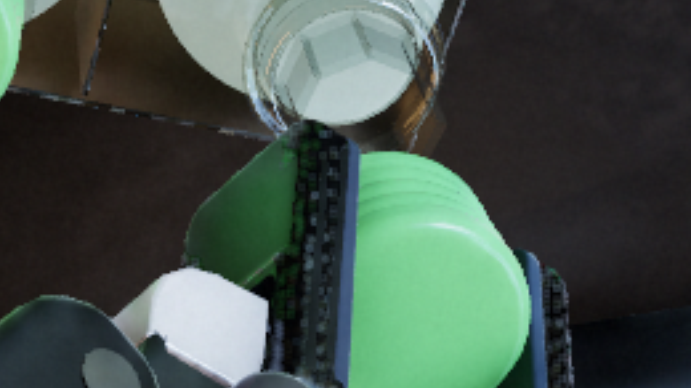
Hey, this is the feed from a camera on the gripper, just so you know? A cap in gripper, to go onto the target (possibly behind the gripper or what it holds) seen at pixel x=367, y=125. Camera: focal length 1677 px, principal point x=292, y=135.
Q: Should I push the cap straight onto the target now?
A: No. Tilt the cap's rear end 4° left, pivoting on its leading end. Shift the cap 4.4 mm right. Then guide it straight on.
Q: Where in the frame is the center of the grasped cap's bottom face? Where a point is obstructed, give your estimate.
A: x=373, y=254
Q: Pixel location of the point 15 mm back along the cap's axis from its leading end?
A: x=406, y=320
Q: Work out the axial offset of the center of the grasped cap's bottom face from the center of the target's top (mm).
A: 30.7 mm
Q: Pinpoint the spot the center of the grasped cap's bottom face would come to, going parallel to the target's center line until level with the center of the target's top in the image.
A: x=335, y=141
